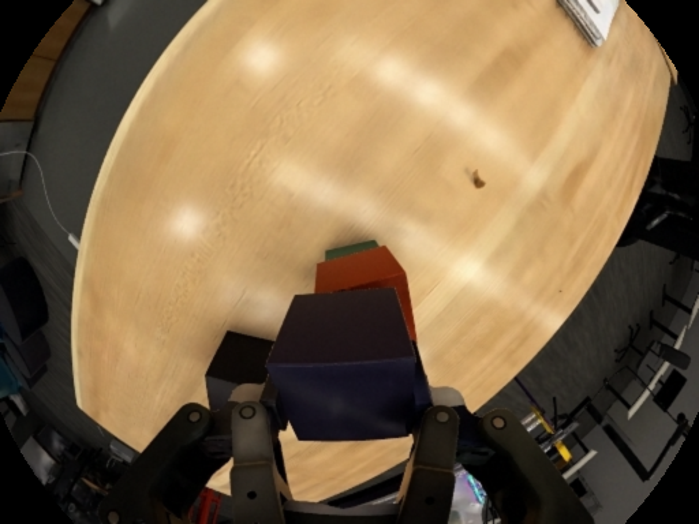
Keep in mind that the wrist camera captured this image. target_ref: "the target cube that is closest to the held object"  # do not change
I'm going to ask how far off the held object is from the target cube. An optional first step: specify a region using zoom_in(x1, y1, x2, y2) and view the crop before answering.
zoom_in(200, 190, 490, 480)
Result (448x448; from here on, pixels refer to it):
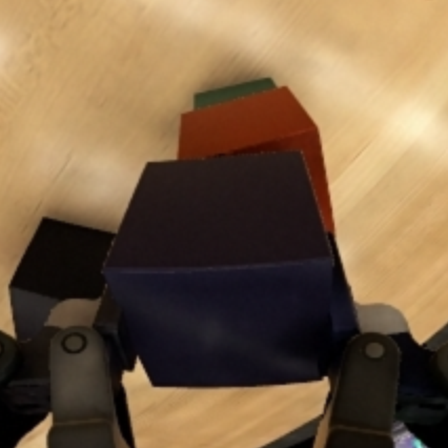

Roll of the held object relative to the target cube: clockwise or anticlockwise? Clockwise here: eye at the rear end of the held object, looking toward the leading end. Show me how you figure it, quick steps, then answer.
Across its leading end, its midline runs from (160, 224) to (303, 214)
Matched to the target cube, that would run from (162, 231) to (302, 205)
So it's rolled about 8° clockwise
=> Clockwise

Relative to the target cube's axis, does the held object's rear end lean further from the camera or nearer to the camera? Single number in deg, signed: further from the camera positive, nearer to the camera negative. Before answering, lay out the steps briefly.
Leading end at (230, 220)
50 mm back along its center line: (226, 339)
If it were straight, that would be at (248, 336)
The difference has a component of 0.2 px further from the camera
At about 2.46 px/mm, that's 0.2 / 2.46 = 0.1 mm
Its rear end leans asin(0.1 / 50) = 0° that way
=> 0

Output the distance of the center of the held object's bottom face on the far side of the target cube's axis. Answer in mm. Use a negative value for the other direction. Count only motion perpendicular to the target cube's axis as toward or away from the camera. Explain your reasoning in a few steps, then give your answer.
Leading end at (230, 220), target cube at (263, 206)
Gap along the axis ≈ 8.6 mm
Pushed straight on, it lands at (228, 206)
Its miss has a component of 7.0 px nearer to the camera
Scale that way ≈ 2.29 px/mm
Offset = 7.0 / 2.29 = 3.1 mm
=> -3.1

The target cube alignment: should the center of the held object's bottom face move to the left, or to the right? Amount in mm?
12.1 mm right

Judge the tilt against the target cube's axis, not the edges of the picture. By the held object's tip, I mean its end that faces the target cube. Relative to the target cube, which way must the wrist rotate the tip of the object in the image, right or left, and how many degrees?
Left, 6 degrees

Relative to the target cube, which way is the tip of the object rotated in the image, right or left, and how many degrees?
Right, 6 degrees

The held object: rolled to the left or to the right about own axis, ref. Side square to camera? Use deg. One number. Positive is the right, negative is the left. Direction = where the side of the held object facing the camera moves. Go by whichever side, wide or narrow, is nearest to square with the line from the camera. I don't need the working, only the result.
-8

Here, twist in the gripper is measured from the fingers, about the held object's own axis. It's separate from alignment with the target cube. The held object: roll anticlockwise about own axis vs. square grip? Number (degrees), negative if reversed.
6
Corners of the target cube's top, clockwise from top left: (174, 164), (319, 125), (337, 238), (214, 271)
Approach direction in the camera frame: [-0.09, -0.34, 0.94]
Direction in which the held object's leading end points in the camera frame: [0.02, -0.36, 0.93]
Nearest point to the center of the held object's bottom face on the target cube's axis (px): (267, 219)
